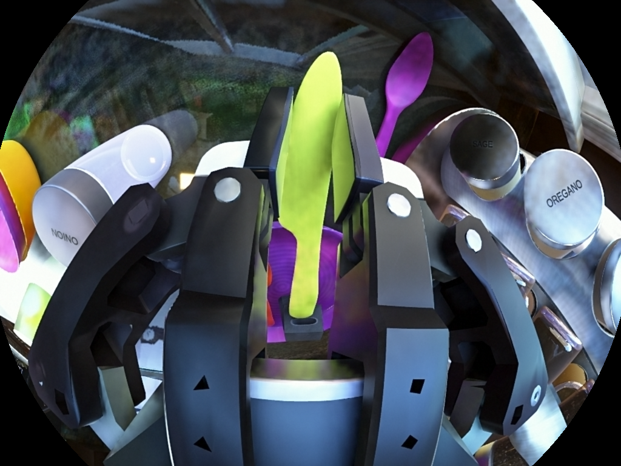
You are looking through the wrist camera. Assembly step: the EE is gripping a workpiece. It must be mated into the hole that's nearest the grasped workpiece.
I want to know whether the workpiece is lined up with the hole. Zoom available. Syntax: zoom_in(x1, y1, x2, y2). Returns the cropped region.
zoom_in(260, 250, 360, 350)
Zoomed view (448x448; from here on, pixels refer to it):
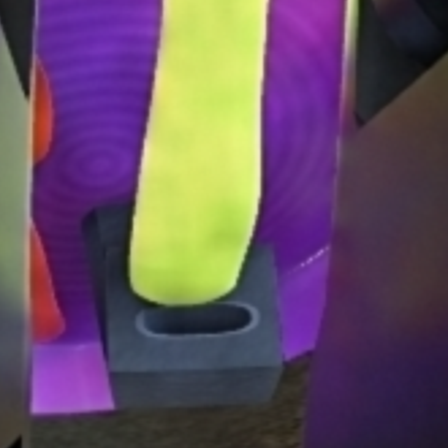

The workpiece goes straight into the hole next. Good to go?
No. Swing the workpiece's back end 6° closer to the camera, pivoting on its leading end. Shift the workpiece 0.3 cm right. Then guide it straight in.
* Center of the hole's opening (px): [197, 319]
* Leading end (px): [183, 299]
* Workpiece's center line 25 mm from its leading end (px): [189, 237]
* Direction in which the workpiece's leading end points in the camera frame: [-0.08, 0.72, 0.69]
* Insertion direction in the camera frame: [-0.06, 0.65, 0.76]
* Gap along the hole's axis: 1.0 cm
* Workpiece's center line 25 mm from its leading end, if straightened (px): [186, 250]
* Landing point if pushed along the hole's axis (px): [182, 316]
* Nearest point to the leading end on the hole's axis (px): [199, 303]
